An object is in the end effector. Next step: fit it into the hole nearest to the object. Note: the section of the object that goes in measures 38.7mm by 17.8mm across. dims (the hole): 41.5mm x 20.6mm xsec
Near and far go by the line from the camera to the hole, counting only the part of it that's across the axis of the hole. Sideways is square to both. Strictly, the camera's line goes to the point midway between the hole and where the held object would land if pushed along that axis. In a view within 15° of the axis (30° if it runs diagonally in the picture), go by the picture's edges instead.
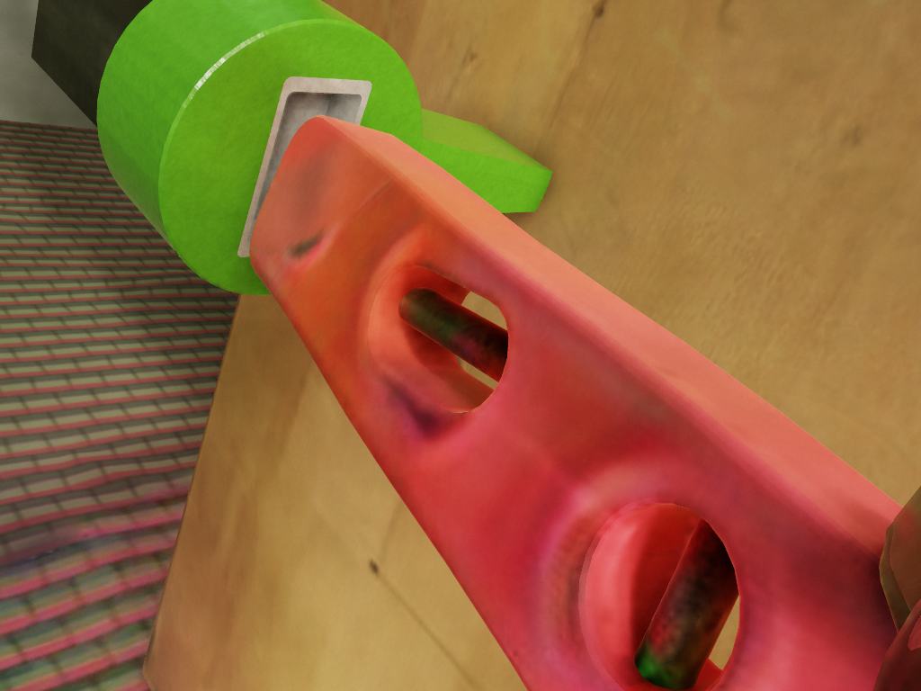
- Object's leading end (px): (307, 187)
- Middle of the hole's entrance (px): (304, 170)
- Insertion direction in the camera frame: [-0.62, -0.56, 0.56]
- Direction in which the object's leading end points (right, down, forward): [-0.47, -0.49, 0.73]
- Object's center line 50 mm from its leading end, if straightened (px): (442, 305)
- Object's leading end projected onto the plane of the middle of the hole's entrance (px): (272, 155)
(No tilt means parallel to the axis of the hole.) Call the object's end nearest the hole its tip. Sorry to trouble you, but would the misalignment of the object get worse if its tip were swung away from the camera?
Yes
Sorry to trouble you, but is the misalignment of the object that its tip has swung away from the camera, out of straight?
Yes
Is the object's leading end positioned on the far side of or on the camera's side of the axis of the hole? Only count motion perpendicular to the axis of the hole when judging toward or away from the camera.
Camera's side
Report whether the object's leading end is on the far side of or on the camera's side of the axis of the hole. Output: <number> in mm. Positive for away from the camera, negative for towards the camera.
-10.1
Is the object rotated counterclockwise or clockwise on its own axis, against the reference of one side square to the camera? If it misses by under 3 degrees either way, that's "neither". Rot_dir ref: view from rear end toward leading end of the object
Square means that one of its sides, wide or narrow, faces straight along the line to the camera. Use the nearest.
Counterclockwise
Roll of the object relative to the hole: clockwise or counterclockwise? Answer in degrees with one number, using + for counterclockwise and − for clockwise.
-10
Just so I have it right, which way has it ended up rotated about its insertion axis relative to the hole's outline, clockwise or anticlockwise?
Clockwise
